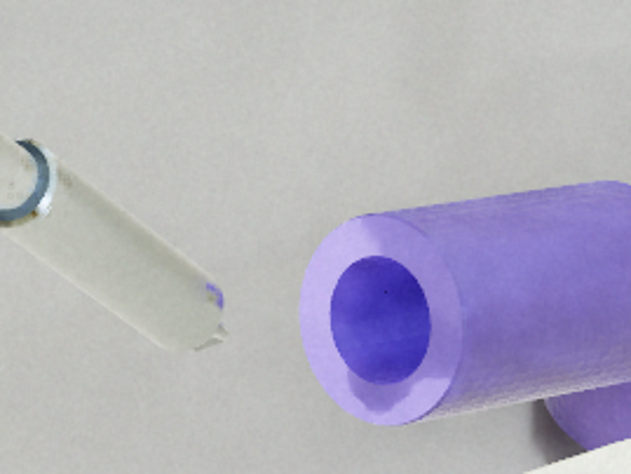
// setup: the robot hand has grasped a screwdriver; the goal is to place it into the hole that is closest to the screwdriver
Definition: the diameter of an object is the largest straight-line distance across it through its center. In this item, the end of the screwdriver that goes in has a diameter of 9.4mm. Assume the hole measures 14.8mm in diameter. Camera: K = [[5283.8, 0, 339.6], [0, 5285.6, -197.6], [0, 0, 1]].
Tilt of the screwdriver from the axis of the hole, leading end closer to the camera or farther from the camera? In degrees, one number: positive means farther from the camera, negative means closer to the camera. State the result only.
22
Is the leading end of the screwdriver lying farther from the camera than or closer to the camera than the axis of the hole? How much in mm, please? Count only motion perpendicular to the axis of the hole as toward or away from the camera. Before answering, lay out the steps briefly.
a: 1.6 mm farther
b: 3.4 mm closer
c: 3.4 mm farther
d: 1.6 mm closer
Leading end at (222, 338), hole at (379, 320)
Gap along the axis ≈ 29.2 mm
Pushed straight in, it lands at (389, 310)
Its miss has a component of 11.0 px closer to the camera
Scale that way ≈ 6.8 px/mm
Offset = 11.0 / 6.8 = 1.6 mm
Answer: d
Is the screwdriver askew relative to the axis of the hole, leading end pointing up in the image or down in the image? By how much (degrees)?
down, 19 degrees
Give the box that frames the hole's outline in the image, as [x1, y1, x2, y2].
[330, 255, 430, 385]
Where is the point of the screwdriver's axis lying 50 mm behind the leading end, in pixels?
(42, 203)
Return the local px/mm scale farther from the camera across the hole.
6.8
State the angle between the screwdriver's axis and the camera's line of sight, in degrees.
27 degrees
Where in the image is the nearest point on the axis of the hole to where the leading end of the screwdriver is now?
(213, 348)
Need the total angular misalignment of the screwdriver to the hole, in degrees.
29 degrees
